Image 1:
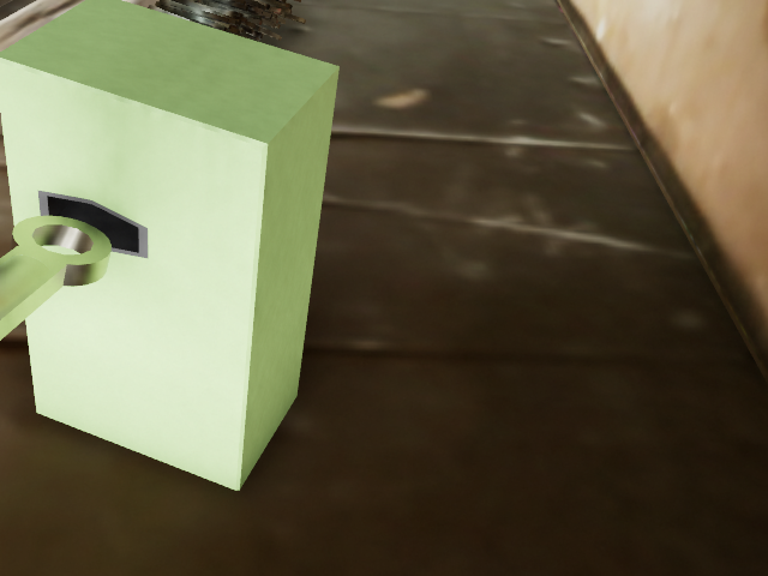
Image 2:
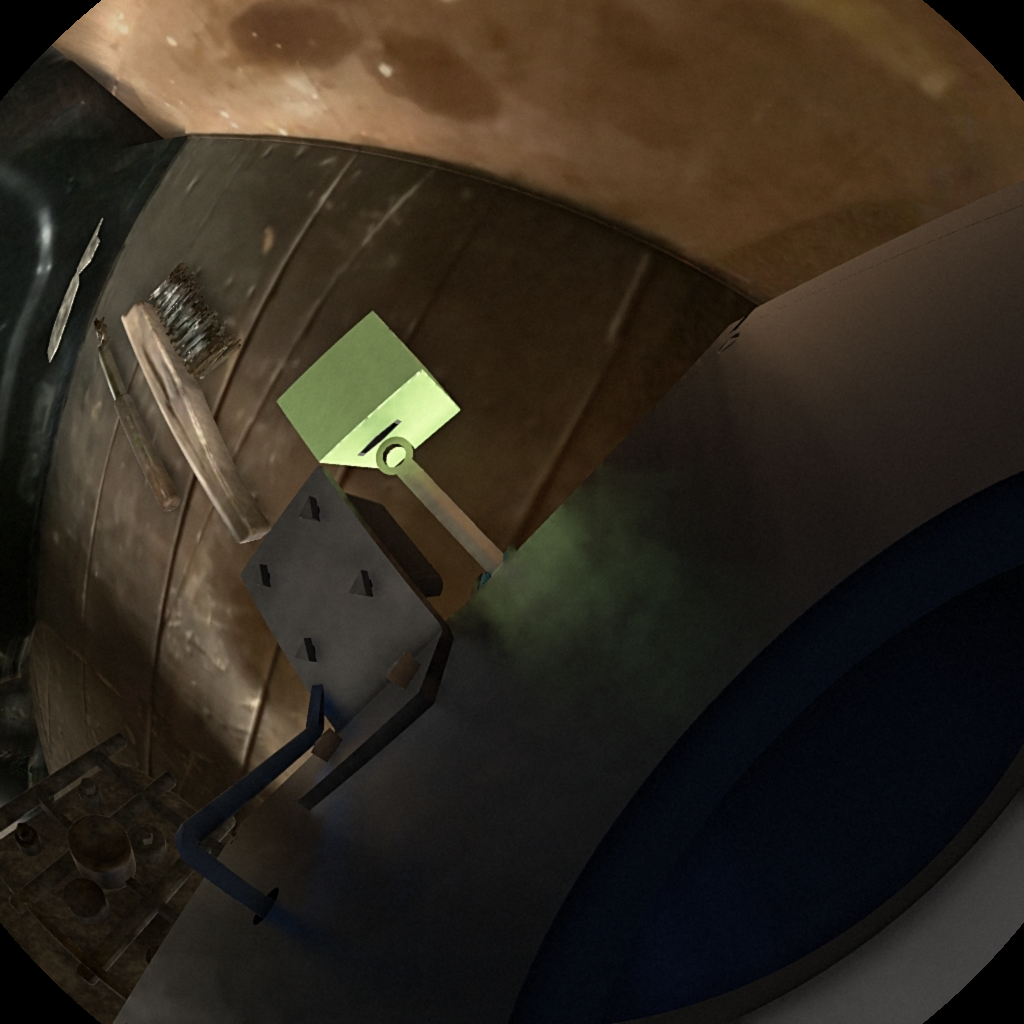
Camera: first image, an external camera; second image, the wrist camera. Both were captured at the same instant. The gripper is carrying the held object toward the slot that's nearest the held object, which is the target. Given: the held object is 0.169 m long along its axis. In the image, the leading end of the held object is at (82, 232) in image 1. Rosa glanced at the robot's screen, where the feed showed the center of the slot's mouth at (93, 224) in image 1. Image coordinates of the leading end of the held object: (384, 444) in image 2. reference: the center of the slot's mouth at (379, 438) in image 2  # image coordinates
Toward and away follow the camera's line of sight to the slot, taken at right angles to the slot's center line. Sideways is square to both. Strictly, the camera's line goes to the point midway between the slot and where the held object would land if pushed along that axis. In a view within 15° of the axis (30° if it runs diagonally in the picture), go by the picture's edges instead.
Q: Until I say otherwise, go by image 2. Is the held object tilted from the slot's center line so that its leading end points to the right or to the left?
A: Left
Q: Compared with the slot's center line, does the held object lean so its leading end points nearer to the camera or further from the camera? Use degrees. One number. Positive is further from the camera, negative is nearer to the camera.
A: +14.1
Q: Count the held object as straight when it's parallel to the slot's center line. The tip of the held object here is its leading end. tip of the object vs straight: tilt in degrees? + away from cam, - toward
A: +14.1°
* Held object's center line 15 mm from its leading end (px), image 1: (42, 264)
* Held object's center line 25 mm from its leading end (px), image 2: (420, 483)
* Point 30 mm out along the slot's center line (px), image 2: (422, 492)
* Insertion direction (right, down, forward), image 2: [-0.63, -0.77, -0.02]
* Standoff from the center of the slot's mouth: 3.5 mm
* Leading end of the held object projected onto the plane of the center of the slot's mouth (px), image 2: (379, 438)
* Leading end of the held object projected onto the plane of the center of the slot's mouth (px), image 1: (93, 222)
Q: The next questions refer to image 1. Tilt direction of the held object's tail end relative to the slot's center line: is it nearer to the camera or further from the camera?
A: Nearer
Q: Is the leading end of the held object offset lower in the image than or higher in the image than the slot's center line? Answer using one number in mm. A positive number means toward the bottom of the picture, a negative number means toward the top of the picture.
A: -0.2
